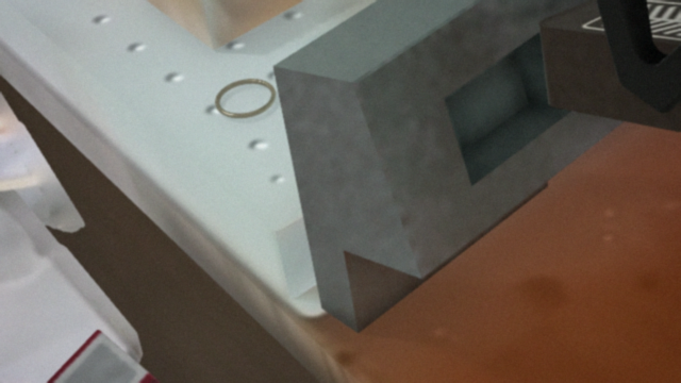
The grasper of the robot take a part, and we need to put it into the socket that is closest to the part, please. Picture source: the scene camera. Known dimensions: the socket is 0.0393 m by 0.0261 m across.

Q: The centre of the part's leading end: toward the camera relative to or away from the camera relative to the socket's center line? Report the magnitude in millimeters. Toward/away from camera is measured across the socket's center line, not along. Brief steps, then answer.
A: Leading end at (578, 45), socket at (510, 105)
Gap along the axis ≈ 1.8 mm
Pushed straight in, it lands at (573, 44)
Its miss has a component of 51.6 px away from the camera
Scale that way ≈ 2.62 px/mm
Offset = 51.6 / 2.62 = 19.7 mm
=> away, 19.7 mm
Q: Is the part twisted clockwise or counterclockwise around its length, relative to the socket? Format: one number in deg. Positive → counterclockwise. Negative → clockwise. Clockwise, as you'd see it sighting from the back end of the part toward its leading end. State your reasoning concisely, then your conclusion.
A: Across its leading end, its midline runs from (574, 6) to (582, 84)
Matched to the socket, that would run from (569, 9) to (587, 81)
So it's rolled about 11° clockwise
=> -11
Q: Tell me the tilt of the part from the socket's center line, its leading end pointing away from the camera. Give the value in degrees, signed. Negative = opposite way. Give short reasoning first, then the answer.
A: If it were straight, the part would be seen about 48° from end-on
It's seen about 49° from end-on
Its back end leans 49 - 48 = 1° away from the camera, so its leading end points toward the camera
=> -1
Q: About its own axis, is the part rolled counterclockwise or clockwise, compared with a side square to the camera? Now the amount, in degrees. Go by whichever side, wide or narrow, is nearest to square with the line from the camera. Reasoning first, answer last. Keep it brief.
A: Across its leading end, its midline runs from (574, 6) to (582, 84)
Square to the camera, that would run from (585, 4) to (572, 86)
So it's rolled about 22° counterclockwise
=> counterclockwise, 22°
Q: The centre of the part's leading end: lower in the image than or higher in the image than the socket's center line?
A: higher
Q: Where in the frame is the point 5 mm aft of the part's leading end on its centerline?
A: (593, 47)
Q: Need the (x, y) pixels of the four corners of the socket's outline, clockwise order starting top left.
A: (443, 98), (547, 26), (571, 111), (471, 186)
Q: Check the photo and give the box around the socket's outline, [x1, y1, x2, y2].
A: [443, 26, 571, 186]
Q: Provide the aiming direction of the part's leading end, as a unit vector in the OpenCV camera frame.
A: [-0.62, -0.18, 0.76]
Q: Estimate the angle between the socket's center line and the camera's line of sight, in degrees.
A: 46°
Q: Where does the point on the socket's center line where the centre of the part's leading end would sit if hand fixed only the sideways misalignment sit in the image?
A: (515, 106)
